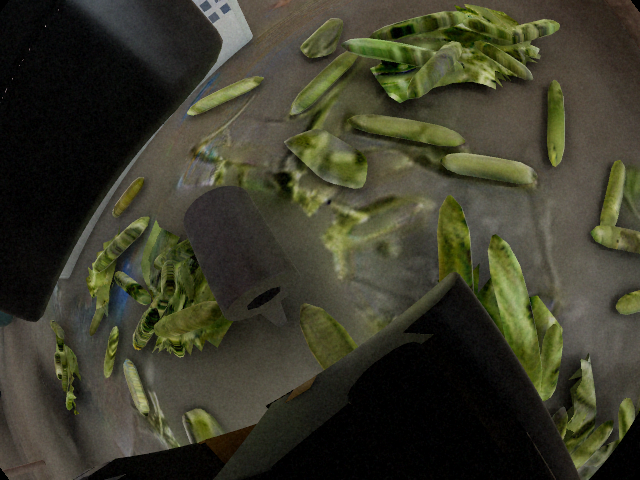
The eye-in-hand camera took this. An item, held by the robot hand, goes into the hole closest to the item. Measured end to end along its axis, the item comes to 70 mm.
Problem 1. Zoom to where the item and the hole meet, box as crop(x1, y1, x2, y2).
crop(200, 200, 350, 350)
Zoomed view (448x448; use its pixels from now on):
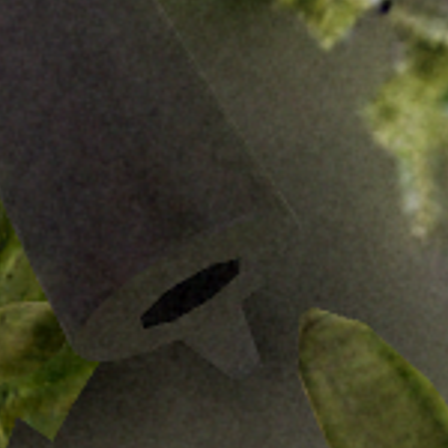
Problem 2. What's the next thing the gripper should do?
Shift the item 0.010 m left and 0.003 m farther from the camera. Then guide it straight in.
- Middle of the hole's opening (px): (191, 294)
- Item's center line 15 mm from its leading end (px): (383, 423)
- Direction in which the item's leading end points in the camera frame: [-0.57, -0.75, 0.34]
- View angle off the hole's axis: 73°
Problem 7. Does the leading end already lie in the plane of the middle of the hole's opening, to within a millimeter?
No
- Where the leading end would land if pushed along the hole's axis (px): (261, 243)
